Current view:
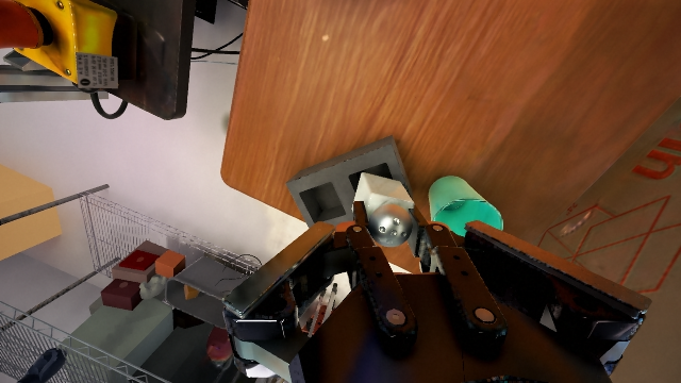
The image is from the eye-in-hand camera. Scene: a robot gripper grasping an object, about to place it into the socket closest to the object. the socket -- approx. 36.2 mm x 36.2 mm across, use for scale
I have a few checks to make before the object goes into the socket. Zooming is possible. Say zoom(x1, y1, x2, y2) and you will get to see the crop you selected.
zoom(300, 120, 460, 280)
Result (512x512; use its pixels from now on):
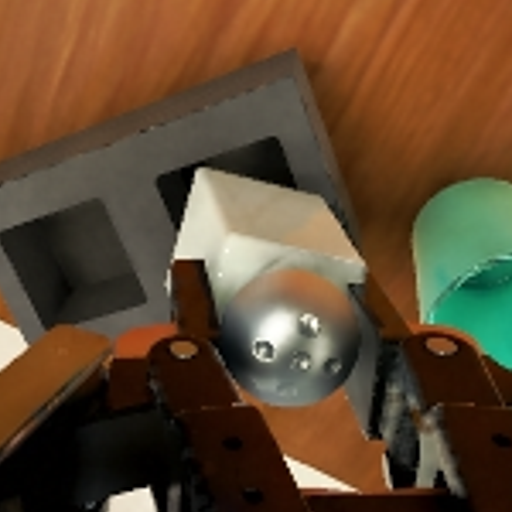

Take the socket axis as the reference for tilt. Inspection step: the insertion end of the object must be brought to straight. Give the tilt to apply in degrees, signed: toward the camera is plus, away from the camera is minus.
11°

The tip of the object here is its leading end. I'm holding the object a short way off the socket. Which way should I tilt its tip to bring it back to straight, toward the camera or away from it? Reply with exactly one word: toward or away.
toward

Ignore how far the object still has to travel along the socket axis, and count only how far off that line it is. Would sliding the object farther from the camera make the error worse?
Yes

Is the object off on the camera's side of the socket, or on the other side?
the other side

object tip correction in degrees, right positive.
9

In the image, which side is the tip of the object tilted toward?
Left

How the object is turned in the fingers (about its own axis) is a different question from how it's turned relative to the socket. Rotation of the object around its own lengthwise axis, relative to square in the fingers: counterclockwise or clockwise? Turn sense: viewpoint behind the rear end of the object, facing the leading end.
clockwise

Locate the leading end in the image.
(243, 242)

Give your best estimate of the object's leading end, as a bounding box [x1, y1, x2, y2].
[164, 164, 325, 317]

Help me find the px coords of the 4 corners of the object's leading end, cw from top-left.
(197, 164), (325, 196), (286, 317), (164, 287)

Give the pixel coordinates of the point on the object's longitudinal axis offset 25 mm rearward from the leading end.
(256, 269)

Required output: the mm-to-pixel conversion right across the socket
3.6

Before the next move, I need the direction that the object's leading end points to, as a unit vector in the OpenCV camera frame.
[0.02, -0.24, 0.97]

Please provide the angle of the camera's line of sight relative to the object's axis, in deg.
17

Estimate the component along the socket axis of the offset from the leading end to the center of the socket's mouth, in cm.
0.6

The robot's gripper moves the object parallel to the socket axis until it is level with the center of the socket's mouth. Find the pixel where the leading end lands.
(244, 233)
